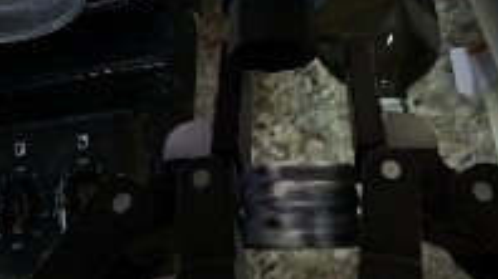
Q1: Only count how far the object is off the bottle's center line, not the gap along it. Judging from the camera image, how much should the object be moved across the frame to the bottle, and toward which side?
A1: 5.4 mm toward the left

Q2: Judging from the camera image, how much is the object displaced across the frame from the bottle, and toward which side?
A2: 5.4 mm toward the right

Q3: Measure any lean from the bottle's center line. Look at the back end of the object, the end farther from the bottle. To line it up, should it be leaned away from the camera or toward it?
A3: Toward it

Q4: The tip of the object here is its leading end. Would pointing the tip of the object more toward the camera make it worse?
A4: Yes

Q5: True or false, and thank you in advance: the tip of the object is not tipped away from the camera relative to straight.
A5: True

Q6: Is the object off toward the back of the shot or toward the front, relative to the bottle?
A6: Toward the back

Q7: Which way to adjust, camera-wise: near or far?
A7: Near.

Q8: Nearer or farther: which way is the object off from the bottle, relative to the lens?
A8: Farther
